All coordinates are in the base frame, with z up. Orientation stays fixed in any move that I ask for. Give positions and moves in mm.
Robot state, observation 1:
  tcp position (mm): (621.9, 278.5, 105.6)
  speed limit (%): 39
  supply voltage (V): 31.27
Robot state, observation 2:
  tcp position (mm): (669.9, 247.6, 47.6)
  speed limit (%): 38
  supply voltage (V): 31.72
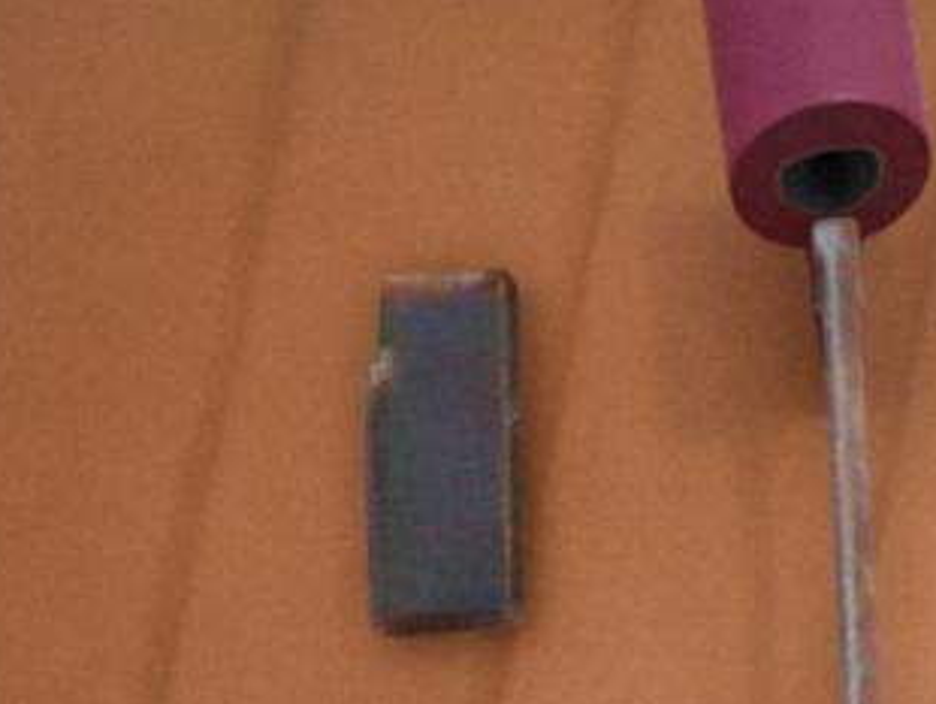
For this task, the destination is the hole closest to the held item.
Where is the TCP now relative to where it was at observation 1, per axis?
(48.0, -30.9, -58.0)
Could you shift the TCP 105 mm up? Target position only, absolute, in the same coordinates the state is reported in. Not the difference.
(669.9, 247.6, 152.6)
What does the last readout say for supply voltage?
31.72 V
